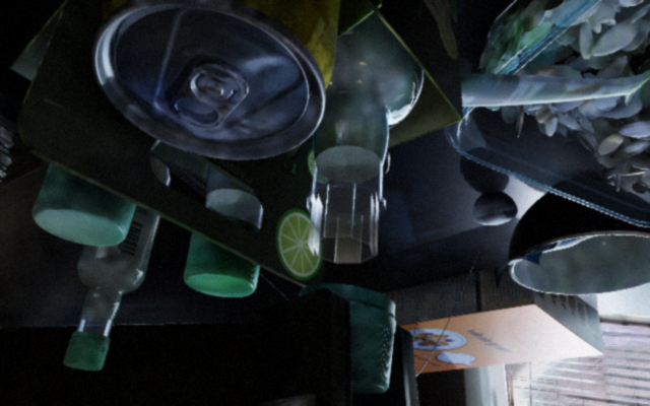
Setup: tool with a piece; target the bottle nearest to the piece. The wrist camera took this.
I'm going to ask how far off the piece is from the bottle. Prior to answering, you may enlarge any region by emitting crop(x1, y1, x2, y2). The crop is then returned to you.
crop(260, 180, 430, 350)
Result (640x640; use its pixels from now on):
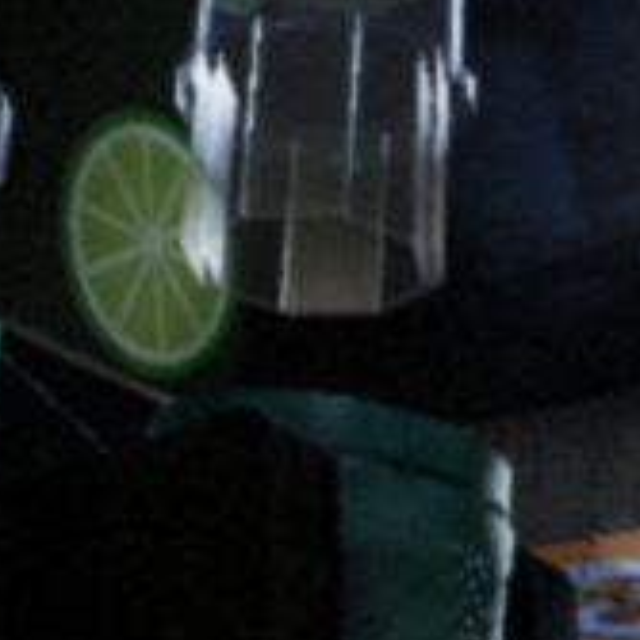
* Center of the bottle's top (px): (312, 265)
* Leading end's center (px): (328, 452)
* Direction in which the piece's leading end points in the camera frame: [0.15, -0.88, 0.46]
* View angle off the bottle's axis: 66°
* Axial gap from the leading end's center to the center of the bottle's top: 18 mm
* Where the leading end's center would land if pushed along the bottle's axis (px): (342, 211)
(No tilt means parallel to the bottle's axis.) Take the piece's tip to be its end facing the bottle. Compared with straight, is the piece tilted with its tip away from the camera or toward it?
It's tilted with its tip toward the camera.
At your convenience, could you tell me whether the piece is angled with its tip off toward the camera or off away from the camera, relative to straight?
Toward
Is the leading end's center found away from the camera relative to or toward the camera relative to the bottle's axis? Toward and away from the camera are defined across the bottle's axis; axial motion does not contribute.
Toward
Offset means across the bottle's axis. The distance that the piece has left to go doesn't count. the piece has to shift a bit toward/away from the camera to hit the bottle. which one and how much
away, 10 mm
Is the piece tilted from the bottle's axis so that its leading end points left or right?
Right
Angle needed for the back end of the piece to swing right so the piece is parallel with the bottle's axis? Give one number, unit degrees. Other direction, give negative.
+4
